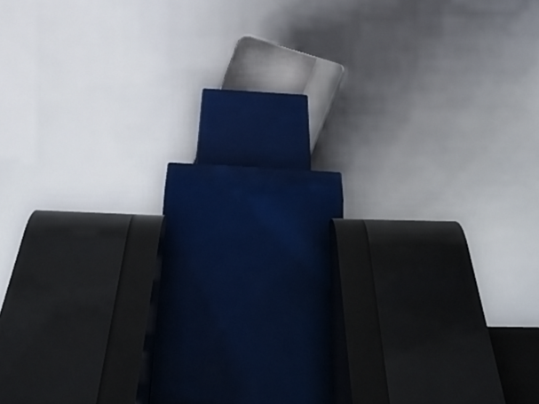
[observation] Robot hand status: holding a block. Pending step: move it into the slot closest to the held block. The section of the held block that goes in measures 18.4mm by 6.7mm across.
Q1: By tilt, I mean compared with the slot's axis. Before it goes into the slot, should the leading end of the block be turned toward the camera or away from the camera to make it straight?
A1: away
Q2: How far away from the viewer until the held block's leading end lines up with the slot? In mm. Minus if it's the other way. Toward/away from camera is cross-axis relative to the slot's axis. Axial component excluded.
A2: -0.3
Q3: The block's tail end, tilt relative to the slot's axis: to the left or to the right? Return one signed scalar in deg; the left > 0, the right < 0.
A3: -0.4
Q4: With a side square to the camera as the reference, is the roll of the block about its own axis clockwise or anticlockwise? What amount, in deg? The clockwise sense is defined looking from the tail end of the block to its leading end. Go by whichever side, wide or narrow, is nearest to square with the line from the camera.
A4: 2.7° clockwise
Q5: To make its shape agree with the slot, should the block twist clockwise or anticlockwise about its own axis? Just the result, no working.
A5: clockwise
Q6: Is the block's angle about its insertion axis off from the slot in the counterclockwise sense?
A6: Yes.
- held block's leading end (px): (245, 205)
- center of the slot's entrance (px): (246, 168)
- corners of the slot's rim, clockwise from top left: (235, 37), (341, 67), (257, 287), (158, 263)
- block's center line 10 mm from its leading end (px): (241, 313)
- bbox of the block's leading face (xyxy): [188, 88, 307, 308]
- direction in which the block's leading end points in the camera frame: [-0.04, -0.49, 0.87]
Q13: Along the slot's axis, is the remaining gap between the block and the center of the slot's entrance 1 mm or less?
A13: no
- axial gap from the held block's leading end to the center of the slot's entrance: 3.9 mm
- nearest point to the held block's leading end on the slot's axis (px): (245, 200)
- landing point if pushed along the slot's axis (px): (246, 172)
